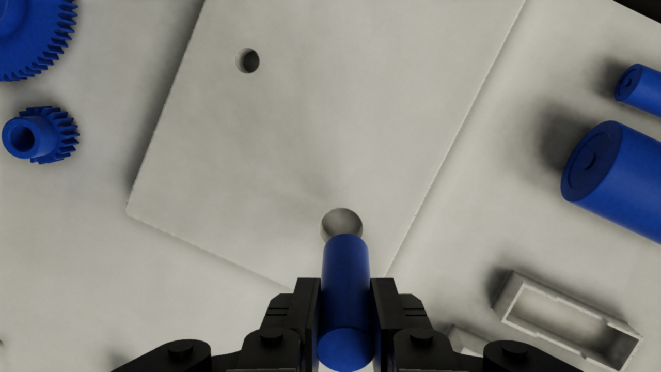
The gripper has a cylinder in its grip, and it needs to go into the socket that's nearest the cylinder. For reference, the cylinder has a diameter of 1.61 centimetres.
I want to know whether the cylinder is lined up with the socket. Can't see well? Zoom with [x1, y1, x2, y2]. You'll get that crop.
[220, 132, 460, 372]
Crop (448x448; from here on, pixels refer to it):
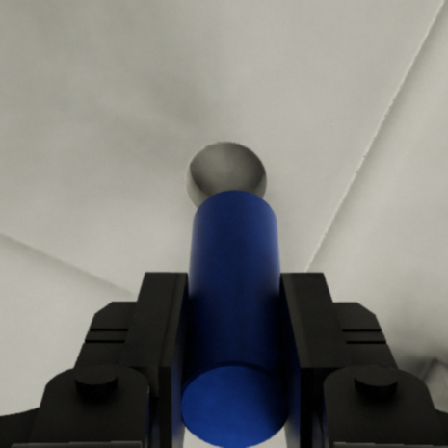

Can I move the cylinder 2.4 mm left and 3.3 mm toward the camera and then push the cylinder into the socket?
No. Swing the cylinder's rear end 14° toward the camera, pivoting on its leading end. Then make that move, and guide it straight in.

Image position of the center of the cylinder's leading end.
(234, 225)

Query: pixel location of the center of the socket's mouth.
(225, 181)

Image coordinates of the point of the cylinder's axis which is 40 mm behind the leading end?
(234, 365)

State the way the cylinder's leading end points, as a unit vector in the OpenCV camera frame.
[0.03, -0.41, 0.91]

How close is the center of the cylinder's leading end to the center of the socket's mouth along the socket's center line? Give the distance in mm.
19.4 mm

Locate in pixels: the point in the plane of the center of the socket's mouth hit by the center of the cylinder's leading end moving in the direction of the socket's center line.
(236, 196)
